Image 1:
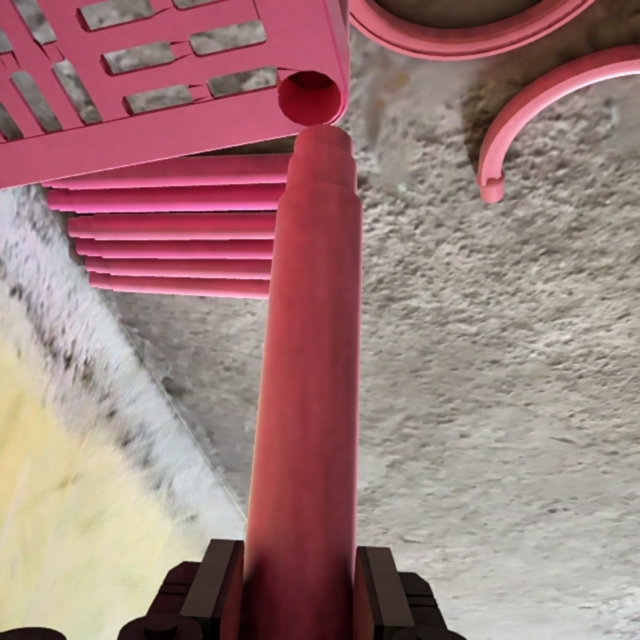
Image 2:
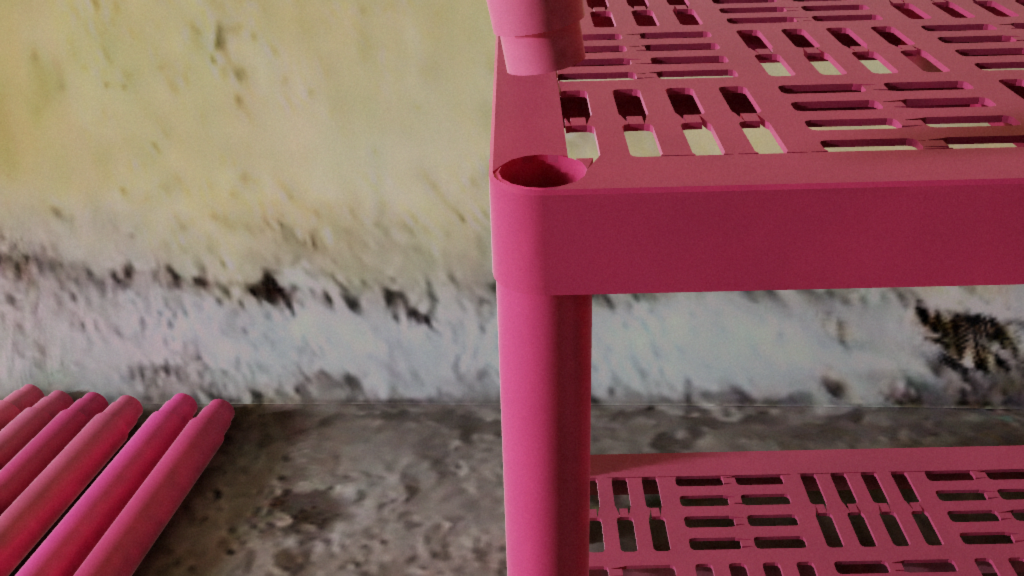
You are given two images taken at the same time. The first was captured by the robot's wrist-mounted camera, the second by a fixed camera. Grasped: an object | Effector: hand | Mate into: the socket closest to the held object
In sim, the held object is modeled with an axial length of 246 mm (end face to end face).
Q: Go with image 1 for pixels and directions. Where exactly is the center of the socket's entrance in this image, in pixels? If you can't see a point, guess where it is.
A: [309, 98]

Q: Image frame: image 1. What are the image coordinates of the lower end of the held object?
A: [324, 145]

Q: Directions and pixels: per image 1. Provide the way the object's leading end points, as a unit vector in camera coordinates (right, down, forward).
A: [0.05, -0.87, 0.49]

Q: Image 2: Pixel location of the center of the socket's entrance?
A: [542, 171]

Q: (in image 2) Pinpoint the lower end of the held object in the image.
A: [546, 63]

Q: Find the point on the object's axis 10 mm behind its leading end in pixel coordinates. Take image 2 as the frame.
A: [538, 18]

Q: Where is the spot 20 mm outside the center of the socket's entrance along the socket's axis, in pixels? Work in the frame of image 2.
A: [541, 91]

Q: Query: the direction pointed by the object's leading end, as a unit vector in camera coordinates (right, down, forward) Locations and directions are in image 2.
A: [0.19, 0.89, 0.42]

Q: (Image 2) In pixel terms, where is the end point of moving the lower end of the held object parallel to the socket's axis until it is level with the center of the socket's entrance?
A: [547, 181]

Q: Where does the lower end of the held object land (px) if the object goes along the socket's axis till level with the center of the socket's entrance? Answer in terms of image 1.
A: [327, 92]

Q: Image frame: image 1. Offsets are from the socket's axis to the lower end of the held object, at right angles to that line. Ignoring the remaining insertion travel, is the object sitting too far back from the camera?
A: No.

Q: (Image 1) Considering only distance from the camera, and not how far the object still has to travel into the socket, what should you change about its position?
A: Move it farther from the camera

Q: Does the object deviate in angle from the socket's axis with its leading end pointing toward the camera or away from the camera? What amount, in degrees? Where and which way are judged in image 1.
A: toward, 10°

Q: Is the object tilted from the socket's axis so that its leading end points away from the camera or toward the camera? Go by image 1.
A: toward

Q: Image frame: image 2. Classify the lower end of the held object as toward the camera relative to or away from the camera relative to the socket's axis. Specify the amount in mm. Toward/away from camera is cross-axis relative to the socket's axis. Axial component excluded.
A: toward, 6.4 mm

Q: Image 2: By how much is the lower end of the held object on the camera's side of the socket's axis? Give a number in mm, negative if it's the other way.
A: 6.4
